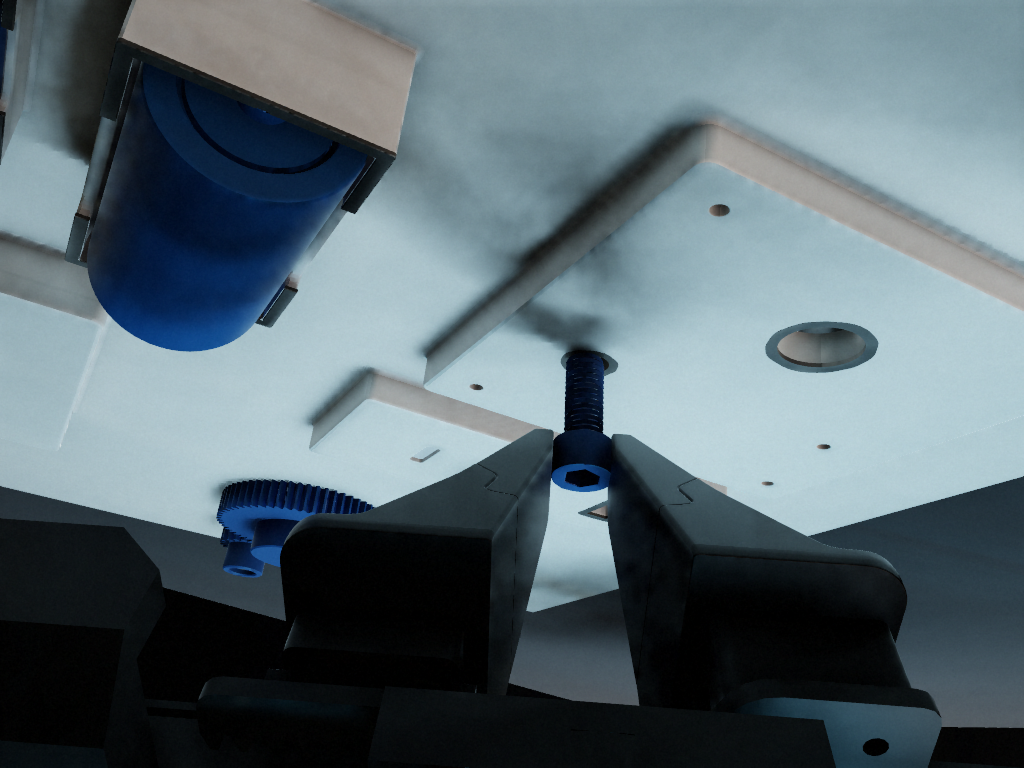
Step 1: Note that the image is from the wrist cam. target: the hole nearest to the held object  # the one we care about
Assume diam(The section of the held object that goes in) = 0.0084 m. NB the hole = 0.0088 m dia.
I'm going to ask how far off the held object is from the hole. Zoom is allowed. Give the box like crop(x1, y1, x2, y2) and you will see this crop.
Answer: crop(480, 290, 710, 520)
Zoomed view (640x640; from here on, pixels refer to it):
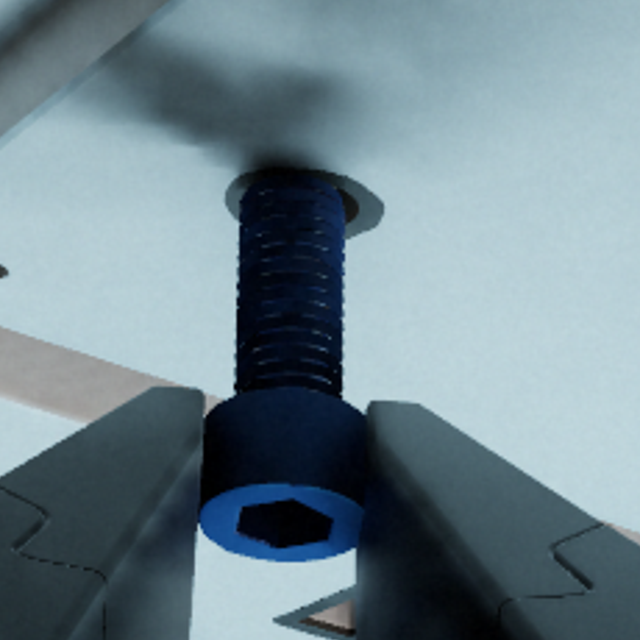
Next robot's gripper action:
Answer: Swing the held object's rear end 3° left and 7° away from the camera, pivoting on its leading end. Shift the held object 0.9 mm right and 3.8 mm away from the camera. Then push it straight in.
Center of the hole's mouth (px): (303, 205)
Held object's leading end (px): (292, 203)
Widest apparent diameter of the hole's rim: 111 px
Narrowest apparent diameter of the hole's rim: 49 px
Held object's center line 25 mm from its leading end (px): (284, 488)
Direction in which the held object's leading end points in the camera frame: [0.06, -0.84, 0.53]
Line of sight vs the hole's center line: 63°
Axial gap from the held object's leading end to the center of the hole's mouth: 1.8 mm
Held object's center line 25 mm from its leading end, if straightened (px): (264, 503)
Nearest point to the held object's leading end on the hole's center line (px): (301, 226)
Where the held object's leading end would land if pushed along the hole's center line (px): (294, 182)
